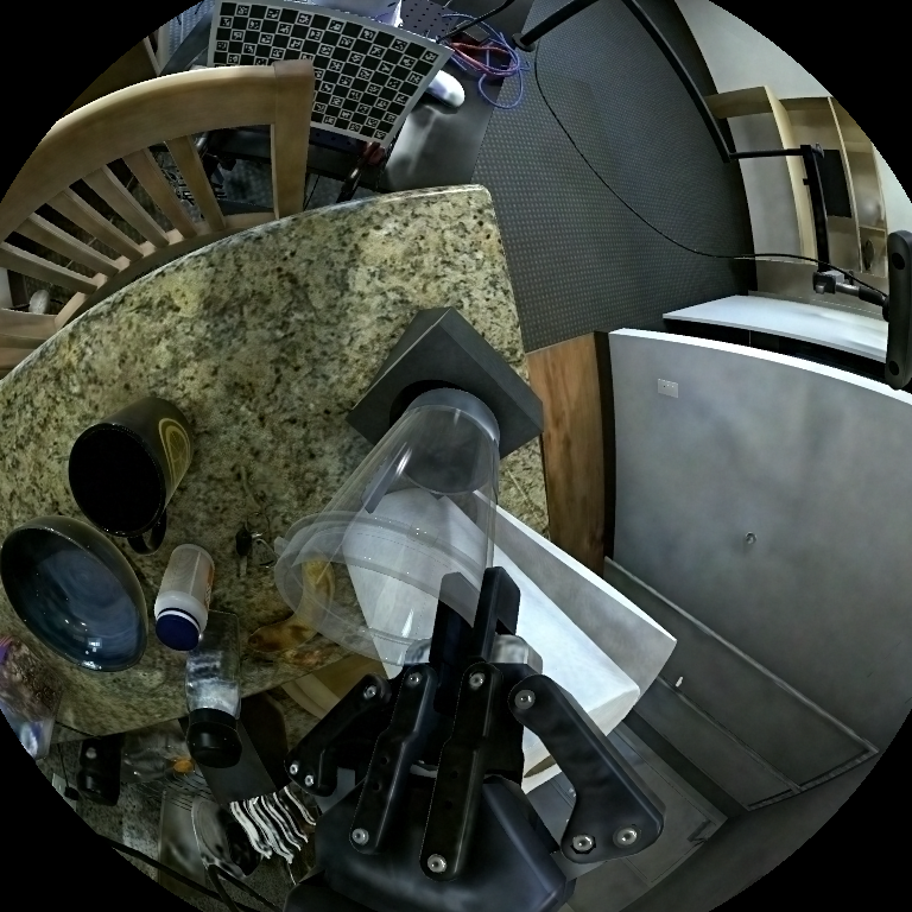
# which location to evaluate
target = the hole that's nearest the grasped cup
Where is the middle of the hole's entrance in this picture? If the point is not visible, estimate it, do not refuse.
x=437, y=425
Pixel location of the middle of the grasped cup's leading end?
x=451, y=431
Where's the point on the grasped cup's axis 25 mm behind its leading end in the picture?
x=443, y=450
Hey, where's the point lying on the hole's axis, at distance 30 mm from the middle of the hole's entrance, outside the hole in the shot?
x=427, y=447
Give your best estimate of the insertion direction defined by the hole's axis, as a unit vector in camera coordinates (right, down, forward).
[0.18, -0.59, 0.79]
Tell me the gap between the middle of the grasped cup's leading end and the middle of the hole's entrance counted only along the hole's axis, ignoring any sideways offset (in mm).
6.3
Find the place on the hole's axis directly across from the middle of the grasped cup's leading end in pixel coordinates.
x=435, y=429
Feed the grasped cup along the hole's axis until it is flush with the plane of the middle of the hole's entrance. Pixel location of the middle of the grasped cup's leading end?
x=452, y=426
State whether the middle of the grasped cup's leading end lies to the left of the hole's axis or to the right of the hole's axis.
Right
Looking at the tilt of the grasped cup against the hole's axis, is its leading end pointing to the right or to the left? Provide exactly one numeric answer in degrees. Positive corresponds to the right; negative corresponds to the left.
+1
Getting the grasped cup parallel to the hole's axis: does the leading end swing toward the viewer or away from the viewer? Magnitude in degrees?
0°
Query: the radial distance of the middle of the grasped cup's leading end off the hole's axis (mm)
11.9
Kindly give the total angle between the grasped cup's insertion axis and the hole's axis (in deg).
1
